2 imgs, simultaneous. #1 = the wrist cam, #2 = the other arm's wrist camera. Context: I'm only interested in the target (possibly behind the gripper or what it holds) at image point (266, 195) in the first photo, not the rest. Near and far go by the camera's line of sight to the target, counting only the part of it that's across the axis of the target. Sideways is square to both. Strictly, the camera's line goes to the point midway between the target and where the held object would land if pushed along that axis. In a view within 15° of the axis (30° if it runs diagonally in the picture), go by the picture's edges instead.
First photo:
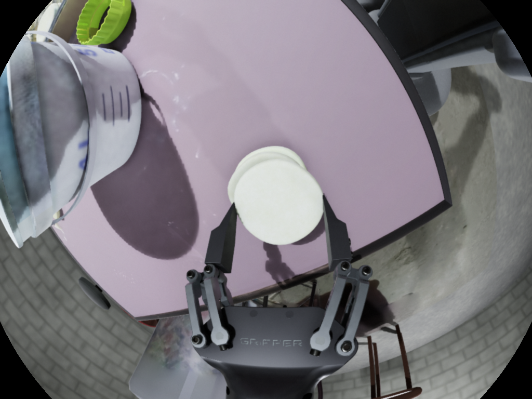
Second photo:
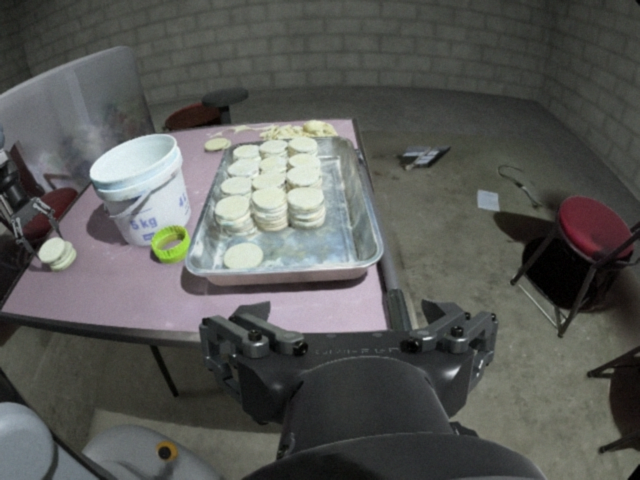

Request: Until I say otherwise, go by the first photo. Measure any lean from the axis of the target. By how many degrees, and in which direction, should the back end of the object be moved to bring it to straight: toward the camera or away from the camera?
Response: 9°, away from the camera
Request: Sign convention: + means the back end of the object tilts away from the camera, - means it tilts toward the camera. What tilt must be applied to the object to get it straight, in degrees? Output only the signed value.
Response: +9
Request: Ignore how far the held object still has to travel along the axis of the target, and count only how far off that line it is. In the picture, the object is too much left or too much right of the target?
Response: Too much right
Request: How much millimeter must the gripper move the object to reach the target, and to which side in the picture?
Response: 12 mm to the left
